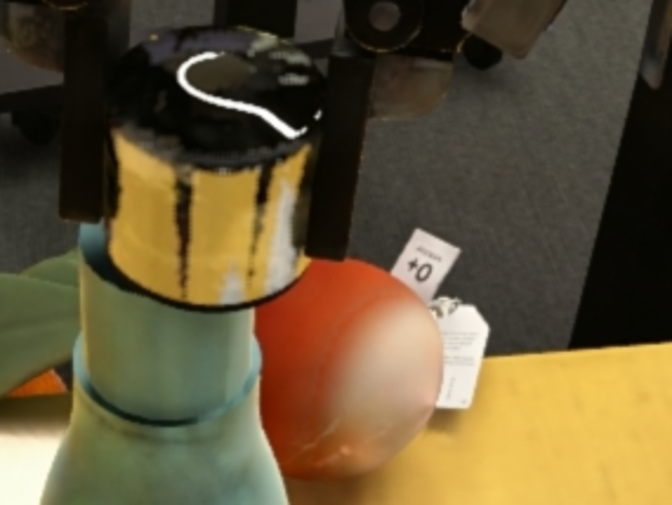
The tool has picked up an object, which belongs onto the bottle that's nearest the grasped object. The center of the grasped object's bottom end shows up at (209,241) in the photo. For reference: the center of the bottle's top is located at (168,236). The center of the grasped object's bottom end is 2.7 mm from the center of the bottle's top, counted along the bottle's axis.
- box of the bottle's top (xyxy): [78, 178, 258, 298]
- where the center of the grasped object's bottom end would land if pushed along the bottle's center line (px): (209,253)

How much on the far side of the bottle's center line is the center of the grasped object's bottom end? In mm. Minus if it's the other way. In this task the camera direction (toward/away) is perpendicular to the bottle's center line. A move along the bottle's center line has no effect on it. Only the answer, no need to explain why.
-4.2

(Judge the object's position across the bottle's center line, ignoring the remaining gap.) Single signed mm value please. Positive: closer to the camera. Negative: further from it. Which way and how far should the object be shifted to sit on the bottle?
-4.2
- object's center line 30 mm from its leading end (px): (215,104)
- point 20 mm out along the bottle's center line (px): (169,148)
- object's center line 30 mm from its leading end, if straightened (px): (215,104)

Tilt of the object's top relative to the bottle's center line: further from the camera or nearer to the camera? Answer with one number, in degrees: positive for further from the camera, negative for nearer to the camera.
0.2

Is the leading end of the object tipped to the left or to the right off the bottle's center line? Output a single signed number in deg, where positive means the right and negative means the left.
0.0

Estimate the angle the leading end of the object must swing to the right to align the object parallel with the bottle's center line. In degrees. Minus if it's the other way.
0.0
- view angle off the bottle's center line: 48.1 deg
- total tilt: 0.2 deg
